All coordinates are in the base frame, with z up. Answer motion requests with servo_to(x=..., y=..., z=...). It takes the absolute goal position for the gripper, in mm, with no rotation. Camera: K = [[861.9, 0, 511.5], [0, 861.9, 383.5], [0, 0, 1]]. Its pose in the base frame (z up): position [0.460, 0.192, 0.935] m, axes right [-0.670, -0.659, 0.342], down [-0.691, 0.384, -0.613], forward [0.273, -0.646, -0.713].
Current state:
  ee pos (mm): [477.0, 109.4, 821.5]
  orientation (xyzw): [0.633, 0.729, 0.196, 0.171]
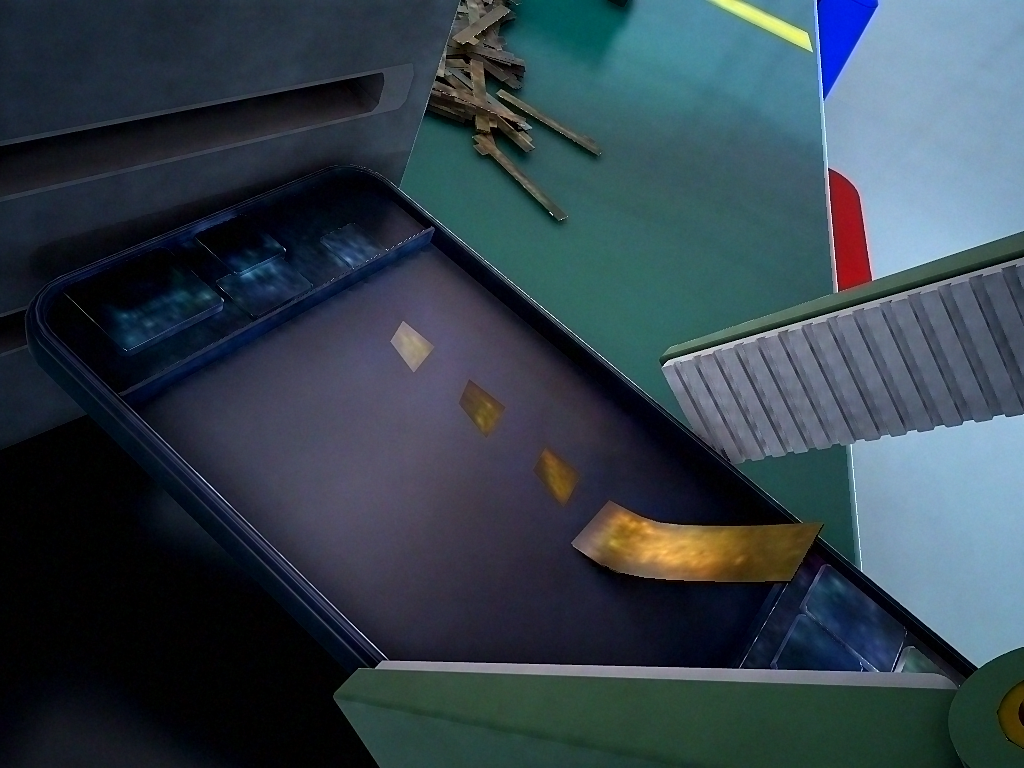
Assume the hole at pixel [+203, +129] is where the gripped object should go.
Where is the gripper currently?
[477.0, 109.4, 821.5]

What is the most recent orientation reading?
[0.633, 0.729, 0.196, 0.171]

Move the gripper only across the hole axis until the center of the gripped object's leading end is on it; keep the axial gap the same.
servo_to(x=477.0, y=109.1, z=839.5)
